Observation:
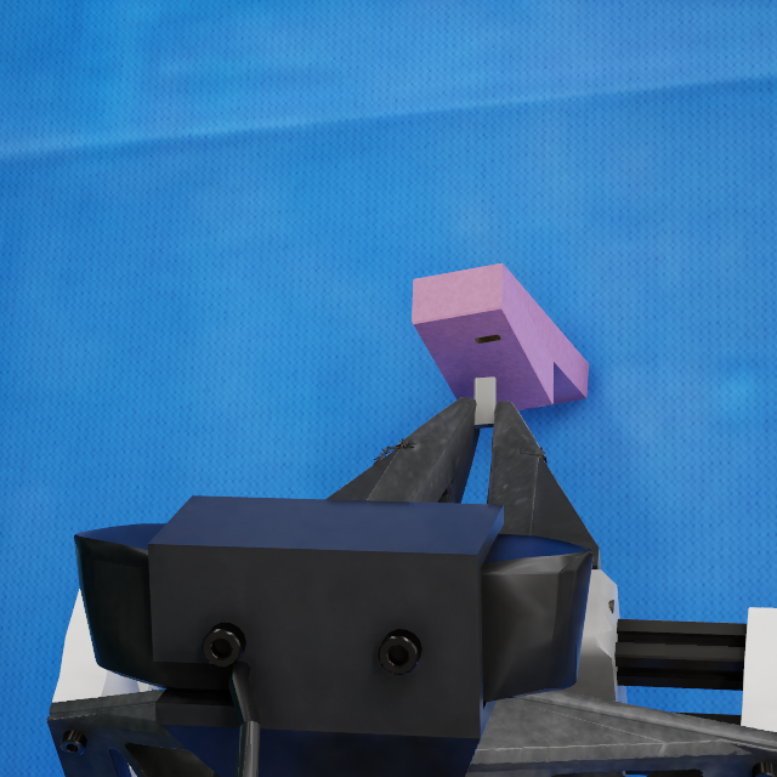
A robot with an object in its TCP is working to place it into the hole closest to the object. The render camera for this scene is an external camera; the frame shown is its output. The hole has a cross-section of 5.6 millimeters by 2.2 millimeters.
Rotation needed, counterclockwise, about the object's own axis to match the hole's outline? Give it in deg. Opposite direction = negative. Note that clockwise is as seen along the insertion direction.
11
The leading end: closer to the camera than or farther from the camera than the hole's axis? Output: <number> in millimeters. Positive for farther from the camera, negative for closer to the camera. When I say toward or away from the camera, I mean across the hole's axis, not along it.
4.7
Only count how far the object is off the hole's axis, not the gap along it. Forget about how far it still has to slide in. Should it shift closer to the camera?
Yes
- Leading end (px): [485, 379]
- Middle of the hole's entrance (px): [488, 339]
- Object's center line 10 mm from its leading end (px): [484, 415]
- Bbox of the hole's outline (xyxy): [476, 334, 500, 343]
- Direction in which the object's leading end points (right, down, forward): [0.02, -0.82, 0.57]
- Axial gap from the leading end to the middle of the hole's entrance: 8.2 mm
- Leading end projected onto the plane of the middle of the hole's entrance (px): [485, 350]
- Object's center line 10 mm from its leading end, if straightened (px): [484, 415]
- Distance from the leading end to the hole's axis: 4.7 mm
